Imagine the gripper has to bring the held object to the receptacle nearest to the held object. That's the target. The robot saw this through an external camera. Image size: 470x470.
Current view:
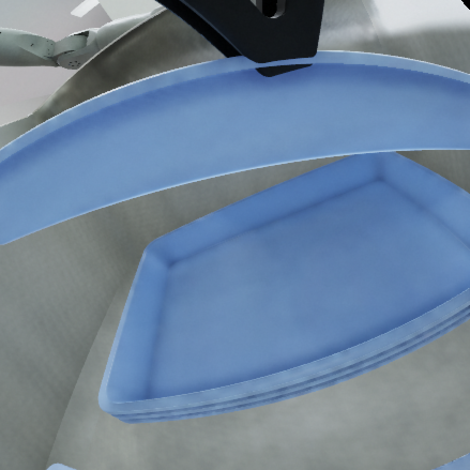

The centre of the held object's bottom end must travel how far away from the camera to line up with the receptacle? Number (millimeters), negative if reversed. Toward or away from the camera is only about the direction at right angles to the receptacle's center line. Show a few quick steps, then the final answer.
Bottom at (254, 150), receptacle at (289, 239)
Gap along the axis ≈ 65.7 mm
Pushed straight in, it lands at (288, 233)
Its miss has a component of 6.7 px further from the camera
Scale that way ≈ 0.79 px/mm
Offset = 6.7 / 0.79 = 8.5 mm
So: -8.5
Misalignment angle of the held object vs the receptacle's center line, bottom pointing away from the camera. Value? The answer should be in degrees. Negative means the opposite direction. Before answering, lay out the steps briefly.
If it were straight, the held object would be seen about 76° from end-on
It's seen about 86° from end-on
Its upper end leans 86 - 76 = 10° further from the camera, so its bottom points nearer to the camera
So: -10
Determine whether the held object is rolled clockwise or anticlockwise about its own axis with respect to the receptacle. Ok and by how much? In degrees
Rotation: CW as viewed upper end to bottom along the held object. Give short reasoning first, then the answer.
Across its bottom, its midline runs from (70, 202) to (411, 135)
Matched to the receptacle, that would run from (75, 199) to (418, 136)
So it's rolled about 4° anticlockwise
So: Anticlockwise, 4°
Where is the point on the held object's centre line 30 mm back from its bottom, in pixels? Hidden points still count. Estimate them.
(243, 103)
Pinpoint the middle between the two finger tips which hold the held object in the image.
(280, 71)
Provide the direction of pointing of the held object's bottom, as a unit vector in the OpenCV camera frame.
[0.25, 0.86, 0.44]
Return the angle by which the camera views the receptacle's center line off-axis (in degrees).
55°
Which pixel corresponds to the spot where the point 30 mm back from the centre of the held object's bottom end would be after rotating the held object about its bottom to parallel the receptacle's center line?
(233, 106)
